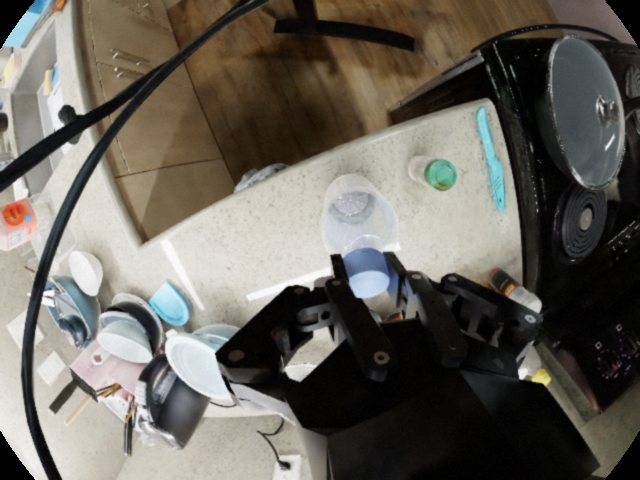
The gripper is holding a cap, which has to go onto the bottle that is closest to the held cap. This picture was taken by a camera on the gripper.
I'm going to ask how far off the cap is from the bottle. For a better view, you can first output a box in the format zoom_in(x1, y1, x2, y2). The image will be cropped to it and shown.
zoom_in(300, 230, 400, 330)
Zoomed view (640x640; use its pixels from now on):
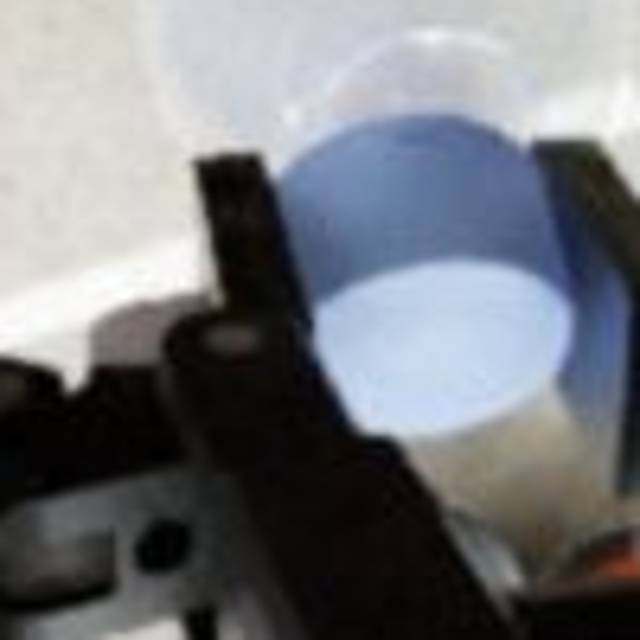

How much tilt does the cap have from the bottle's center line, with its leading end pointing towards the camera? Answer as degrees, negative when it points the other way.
24

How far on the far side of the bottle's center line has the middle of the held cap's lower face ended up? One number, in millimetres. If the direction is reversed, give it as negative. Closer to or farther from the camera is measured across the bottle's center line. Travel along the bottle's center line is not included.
-6.8

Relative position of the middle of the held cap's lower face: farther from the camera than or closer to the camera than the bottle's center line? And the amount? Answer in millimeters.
Closer, 6.8 mm

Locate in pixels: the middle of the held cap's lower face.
(401, 213)

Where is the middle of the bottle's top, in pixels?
(441, 199)

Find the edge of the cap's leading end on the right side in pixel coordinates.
(542, 180)

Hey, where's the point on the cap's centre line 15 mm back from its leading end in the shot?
(424, 329)

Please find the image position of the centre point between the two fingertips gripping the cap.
(393, 230)

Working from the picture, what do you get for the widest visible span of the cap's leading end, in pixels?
288 px

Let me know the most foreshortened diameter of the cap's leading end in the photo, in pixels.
184 px

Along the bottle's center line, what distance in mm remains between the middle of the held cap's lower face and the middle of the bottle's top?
14.9 mm

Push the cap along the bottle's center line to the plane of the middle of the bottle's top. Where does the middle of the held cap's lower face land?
(389, 156)
